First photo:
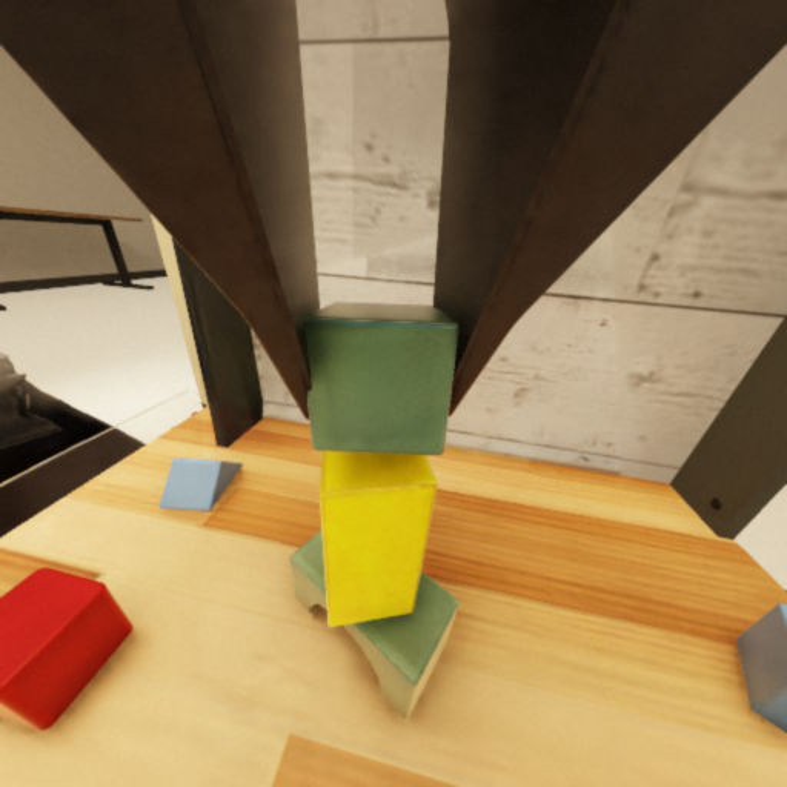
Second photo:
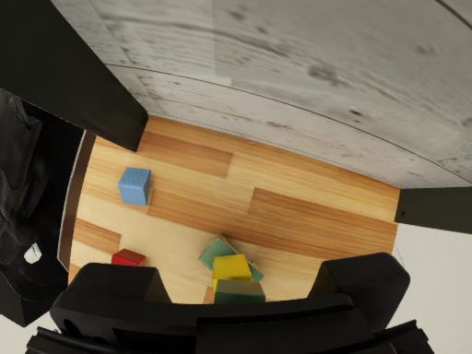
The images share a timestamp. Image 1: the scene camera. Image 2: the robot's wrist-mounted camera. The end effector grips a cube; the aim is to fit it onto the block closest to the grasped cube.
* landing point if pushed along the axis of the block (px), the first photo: (380, 449)
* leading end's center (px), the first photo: (381, 423)
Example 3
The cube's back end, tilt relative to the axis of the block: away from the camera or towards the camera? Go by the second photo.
towards
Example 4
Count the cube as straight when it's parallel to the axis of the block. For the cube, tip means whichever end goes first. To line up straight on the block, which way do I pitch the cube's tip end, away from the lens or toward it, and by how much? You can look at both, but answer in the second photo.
Toward the lens, 4.9°
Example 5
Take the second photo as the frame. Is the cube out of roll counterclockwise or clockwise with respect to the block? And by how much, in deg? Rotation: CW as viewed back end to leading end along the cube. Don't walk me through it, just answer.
clockwise, 12.0 deg
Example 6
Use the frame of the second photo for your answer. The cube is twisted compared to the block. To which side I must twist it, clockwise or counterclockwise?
Counterclockwise
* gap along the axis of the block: 9 mm
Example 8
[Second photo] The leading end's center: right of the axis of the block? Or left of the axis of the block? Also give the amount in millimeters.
right, 2 mm
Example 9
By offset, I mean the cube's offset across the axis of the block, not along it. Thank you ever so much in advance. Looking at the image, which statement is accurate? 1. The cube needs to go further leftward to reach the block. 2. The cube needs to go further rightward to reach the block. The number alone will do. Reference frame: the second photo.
1
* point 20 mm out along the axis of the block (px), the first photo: (376, 385)
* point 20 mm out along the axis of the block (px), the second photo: (235, 307)
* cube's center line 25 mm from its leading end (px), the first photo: (383, 328)
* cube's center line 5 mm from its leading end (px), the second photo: (236, 302)
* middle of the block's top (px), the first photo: (374, 449)
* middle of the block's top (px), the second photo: (233, 294)
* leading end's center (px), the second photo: (236, 299)
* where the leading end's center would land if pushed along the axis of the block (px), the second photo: (235, 294)
